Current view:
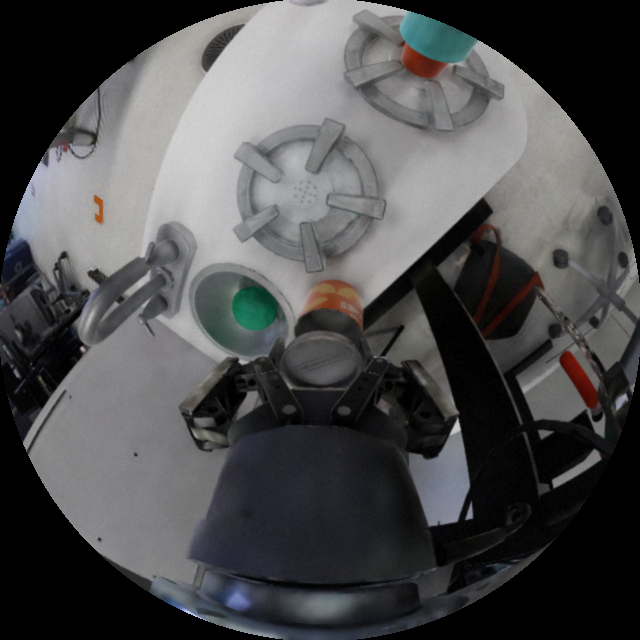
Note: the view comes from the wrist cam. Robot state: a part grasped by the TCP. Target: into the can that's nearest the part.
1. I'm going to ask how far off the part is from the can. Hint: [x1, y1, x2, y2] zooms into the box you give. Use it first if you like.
[280, 270, 410, 400]
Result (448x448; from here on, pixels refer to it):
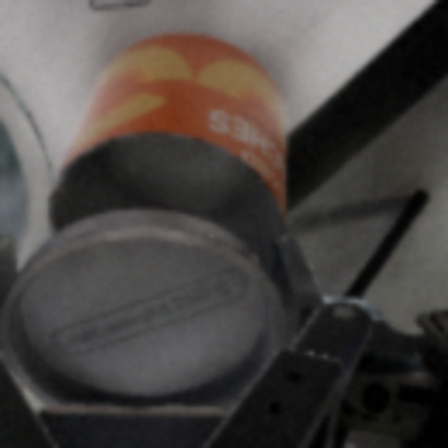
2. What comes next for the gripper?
Swing the part's rear end 8° left and 5° away from the camera, pivoting on its leading end. Shift the part 1.0 mm right and 3.5 mm away from the camera. Then push it straight in.
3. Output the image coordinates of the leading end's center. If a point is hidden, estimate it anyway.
[143, 313]
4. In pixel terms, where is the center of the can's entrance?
[165, 231]
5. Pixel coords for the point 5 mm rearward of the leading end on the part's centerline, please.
[143, 328]
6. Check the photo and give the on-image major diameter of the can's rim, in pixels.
229 px
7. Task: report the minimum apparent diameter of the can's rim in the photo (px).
173 px
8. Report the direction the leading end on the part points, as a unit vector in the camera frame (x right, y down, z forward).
[0.01, -0.55, 0.84]
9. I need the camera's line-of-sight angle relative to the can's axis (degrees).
42°
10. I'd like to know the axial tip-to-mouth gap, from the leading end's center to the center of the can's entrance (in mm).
33.6 mm
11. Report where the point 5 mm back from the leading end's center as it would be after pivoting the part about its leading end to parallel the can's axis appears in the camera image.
[139, 329]
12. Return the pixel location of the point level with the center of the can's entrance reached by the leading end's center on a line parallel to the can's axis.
[163, 221]
